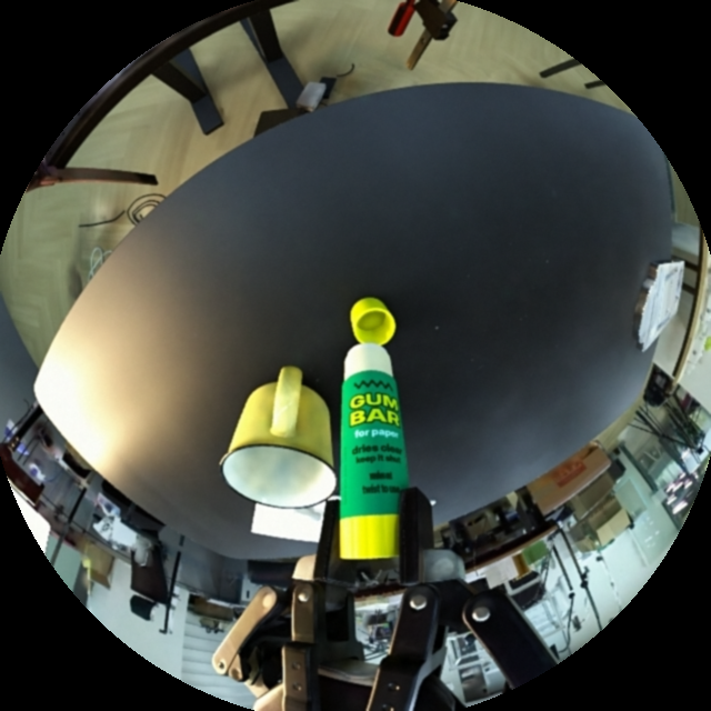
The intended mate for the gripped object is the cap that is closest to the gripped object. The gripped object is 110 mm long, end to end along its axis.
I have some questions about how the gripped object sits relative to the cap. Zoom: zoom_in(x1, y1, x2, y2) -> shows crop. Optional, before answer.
zoom_in(190, 290, 500, 600)
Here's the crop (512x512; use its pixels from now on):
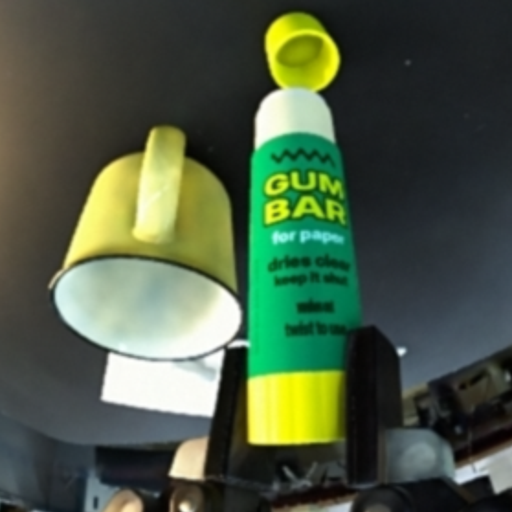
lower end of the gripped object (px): (293, 110)
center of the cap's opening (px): (305, 63)
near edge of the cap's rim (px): (295, 35)
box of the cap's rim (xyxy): [274, 33, 335, 90]
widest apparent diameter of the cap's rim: 62 px
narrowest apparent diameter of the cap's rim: 55 px
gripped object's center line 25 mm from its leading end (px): (296, 165)
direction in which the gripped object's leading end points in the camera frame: [-0.01, -0.71, 0.70]
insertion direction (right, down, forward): [-0.10, -0.49, 0.87]
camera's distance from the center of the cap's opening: 18.6 cm
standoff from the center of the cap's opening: 35.2 mm
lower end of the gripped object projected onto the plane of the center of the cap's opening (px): (281, 71)
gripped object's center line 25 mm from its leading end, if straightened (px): (304, 149)

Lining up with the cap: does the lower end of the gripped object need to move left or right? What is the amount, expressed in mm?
11.0 mm right

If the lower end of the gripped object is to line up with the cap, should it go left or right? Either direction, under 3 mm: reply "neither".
right

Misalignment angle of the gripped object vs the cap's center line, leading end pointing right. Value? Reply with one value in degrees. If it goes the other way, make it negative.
9.7

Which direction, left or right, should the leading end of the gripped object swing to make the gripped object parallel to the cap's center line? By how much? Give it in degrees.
9.7° left

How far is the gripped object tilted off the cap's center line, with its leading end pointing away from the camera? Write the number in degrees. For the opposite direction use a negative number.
-13.5

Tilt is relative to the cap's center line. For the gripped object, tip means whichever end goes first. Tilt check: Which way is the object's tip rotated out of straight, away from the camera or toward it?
The tip is rotated 13.5° toward the camera.

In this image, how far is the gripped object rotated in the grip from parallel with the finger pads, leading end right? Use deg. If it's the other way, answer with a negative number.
0.4
